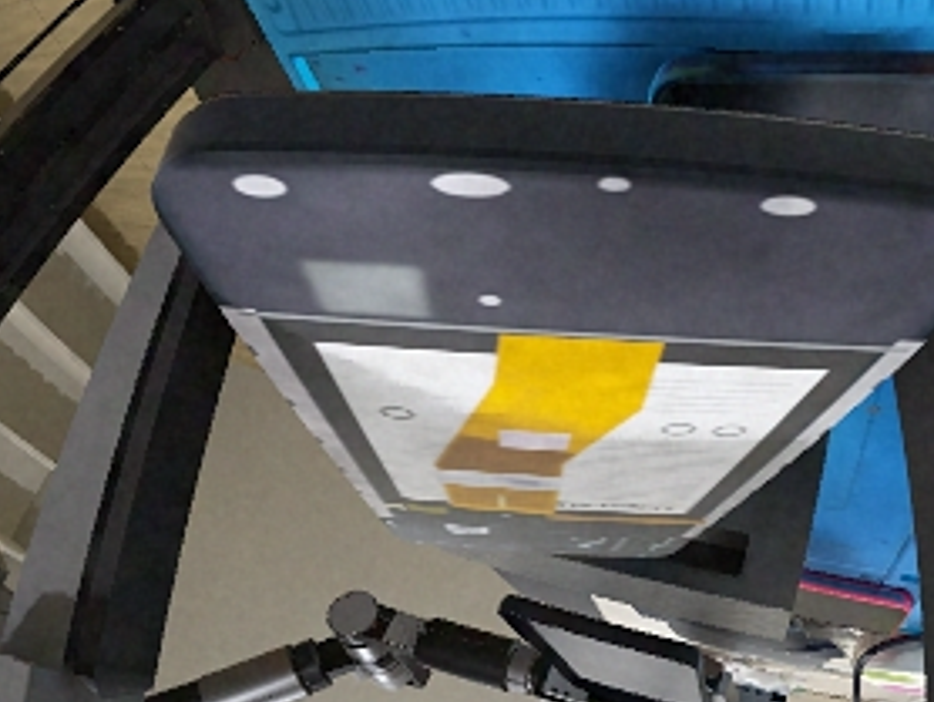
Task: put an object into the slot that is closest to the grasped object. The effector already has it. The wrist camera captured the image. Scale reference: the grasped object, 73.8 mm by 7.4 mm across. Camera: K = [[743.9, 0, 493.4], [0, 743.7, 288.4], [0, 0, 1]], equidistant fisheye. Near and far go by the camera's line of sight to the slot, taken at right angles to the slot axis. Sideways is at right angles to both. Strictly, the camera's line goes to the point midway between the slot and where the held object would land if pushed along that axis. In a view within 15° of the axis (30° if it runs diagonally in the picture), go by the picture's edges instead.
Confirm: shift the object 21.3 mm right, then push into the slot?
Not yet. Swing the object's rear end 9° left and 17° to the far side, pivoting on its leading end. Roll it 17° clockwise, as seen from its rear end. Then make that move, and guide it straight in.
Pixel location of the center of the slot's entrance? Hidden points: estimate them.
[614, 527]
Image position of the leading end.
[534, 539]
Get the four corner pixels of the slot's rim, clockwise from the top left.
[502, 478], [751, 534], [739, 577], [486, 515]
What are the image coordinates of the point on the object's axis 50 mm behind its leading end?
[542, 499]
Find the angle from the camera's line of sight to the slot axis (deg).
23°
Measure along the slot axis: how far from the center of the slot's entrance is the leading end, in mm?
Unclear at this size: about 12 to 36 mm. A closer look would help.
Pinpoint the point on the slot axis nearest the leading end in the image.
[602, 500]
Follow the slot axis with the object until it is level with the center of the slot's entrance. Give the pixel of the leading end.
[551, 562]
